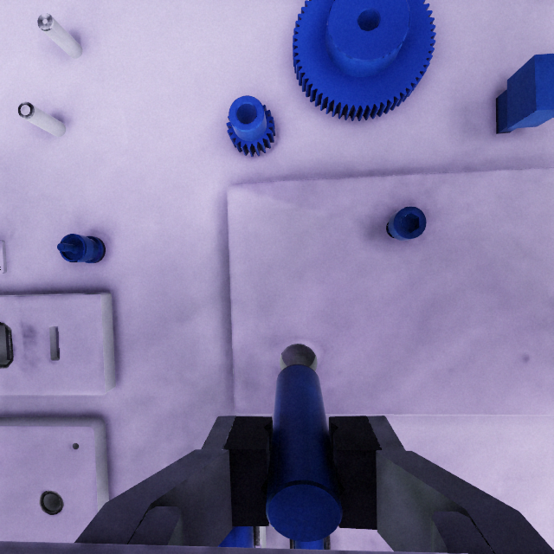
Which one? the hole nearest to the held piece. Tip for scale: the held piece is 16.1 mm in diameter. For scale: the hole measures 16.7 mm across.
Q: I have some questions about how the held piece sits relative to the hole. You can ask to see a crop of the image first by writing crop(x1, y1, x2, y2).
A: crop(140, 274, 420, 554)
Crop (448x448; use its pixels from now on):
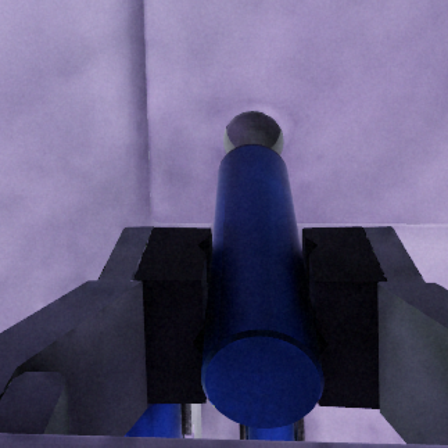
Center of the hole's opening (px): x=253, y=140
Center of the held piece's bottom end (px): x=253, y=174
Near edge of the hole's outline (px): x=253, y=111
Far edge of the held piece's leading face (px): x=252, y=206
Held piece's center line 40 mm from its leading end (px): x=258, y=323
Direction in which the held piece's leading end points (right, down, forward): [0.05, -0.21, 0.98]
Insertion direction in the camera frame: [0.07, -0.03, 1.00]
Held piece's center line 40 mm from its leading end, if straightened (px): x=253, y=279

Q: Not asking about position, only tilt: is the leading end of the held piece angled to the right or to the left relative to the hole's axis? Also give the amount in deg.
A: Left, 1.2 degrees

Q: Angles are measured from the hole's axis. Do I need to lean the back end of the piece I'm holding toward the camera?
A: Yes.

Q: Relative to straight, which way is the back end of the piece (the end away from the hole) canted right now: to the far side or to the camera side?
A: Far side
